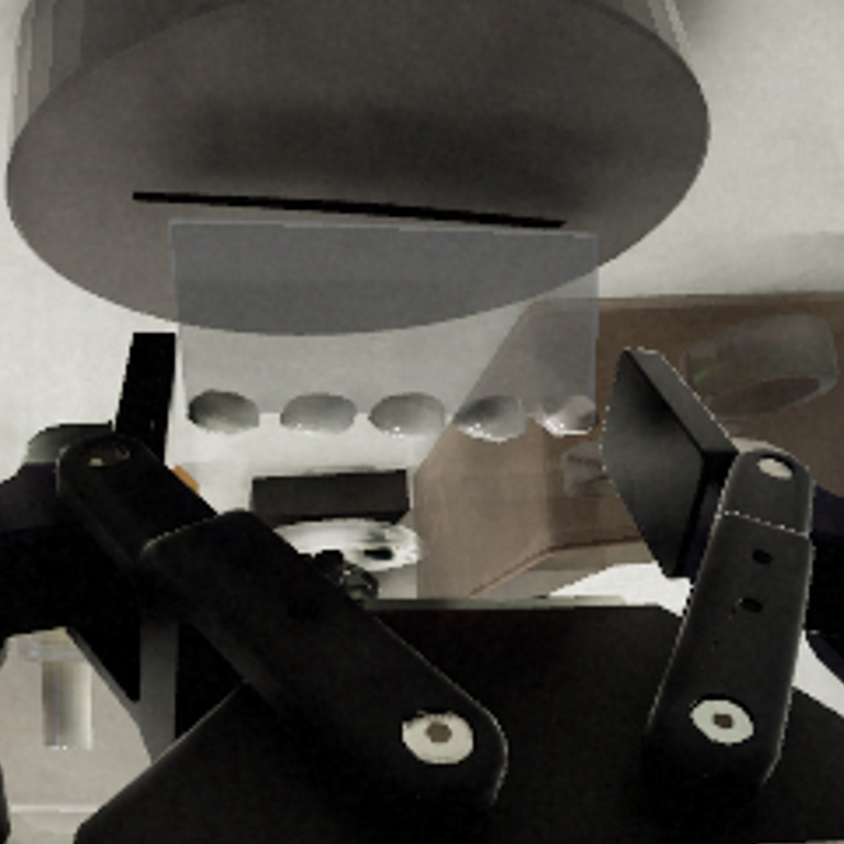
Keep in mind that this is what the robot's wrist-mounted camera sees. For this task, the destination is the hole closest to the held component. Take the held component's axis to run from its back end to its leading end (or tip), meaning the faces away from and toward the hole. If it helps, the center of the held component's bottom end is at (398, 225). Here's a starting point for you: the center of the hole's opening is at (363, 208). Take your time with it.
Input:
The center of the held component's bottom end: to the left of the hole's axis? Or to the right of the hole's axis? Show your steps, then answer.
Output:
Leading end at (398, 225), hole at (363, 208)
Gap along the axis ≈ 3.8 mm
Pushed straight in, it lands at (395, 204)
Its miss has a component of 32.2 px right
Scale that way ≈ 5.98 px/mm
Offset = 32.2 / 5.98 = 5.4 mm
Answer: Right
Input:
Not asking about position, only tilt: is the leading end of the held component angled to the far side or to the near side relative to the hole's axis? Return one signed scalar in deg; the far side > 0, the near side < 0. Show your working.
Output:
If it were straight, the held component would be seen about 63° from end-on
It's seen about 71° from end-on
Its back end leans 71 - 63 = 8° to the far side, so its leading end points to the near side
Answer: -8
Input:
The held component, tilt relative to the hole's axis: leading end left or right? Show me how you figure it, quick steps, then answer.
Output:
Leading end at (398, 225)
30 mm back along its center line: (412, 405)
If it were straight, that would be at (418, 399)
The difference has a component of 6.7 px left
At about 6.39 px/mm, that's 6.7 / 6.39 = 1.0 mm
Its back end leans asin(1.0 / 30) = 2° that way, so its leading end points right
Answer: Right
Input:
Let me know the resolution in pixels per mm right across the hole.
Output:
6.0
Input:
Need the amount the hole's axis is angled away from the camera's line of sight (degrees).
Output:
62°
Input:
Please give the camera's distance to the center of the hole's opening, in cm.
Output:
17.1 cm
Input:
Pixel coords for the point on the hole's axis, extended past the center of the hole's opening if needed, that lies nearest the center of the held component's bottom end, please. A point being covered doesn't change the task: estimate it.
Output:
(366, 229)
